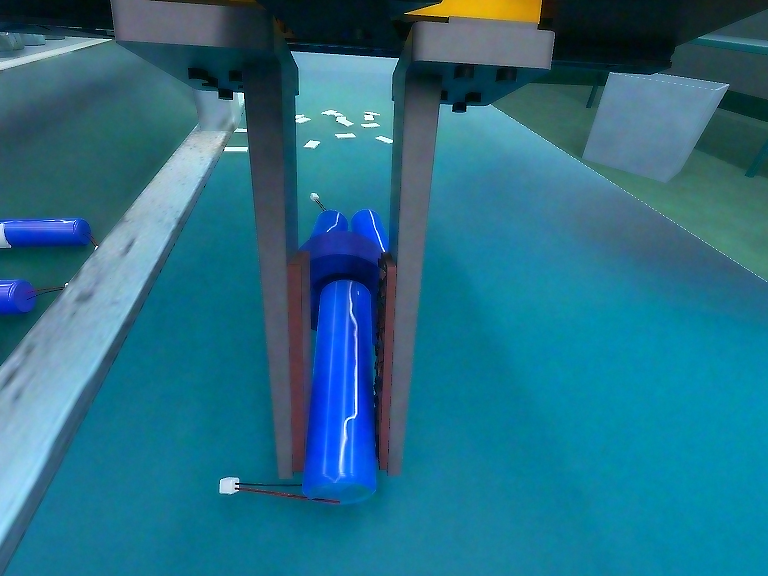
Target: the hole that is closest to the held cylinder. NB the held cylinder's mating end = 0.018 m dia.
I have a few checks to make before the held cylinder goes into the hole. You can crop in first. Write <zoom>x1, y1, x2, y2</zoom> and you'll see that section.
<zoom>250, 200, 520, 470</zoom>
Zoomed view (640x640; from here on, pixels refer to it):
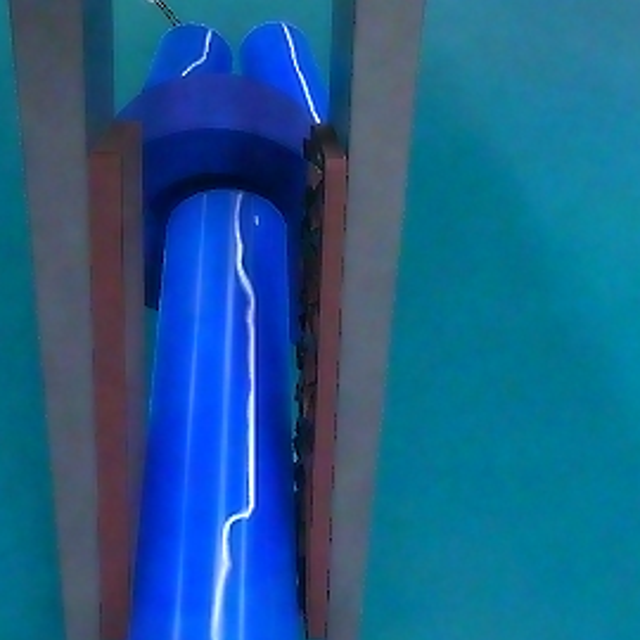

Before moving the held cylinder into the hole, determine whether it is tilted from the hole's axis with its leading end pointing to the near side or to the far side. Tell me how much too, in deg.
8° to the near side

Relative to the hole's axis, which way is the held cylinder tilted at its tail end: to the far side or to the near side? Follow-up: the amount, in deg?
8° to the far side

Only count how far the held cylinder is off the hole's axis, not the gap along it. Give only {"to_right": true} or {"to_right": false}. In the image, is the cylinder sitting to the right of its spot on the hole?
{"to_right": true}

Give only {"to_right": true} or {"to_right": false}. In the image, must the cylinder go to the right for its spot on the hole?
{"to_right": false}

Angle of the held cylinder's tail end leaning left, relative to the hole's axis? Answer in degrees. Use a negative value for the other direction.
+1

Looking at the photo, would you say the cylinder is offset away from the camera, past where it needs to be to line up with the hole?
No

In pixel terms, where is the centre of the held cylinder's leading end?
x=227, y=226

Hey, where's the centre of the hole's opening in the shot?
x=214, y=232

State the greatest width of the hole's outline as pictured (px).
146

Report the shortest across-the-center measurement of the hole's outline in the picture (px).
114

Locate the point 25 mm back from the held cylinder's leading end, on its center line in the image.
x=222, y=361

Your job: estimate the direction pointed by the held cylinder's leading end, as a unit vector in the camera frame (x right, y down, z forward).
[-0.04, -0.71, 0.70]

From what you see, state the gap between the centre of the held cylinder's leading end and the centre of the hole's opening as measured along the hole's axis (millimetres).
2.6

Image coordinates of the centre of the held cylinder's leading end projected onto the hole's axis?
x=214, y=243

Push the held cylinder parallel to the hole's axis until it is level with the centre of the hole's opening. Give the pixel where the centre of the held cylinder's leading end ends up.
x=227, y=216

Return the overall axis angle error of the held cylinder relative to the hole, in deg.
8
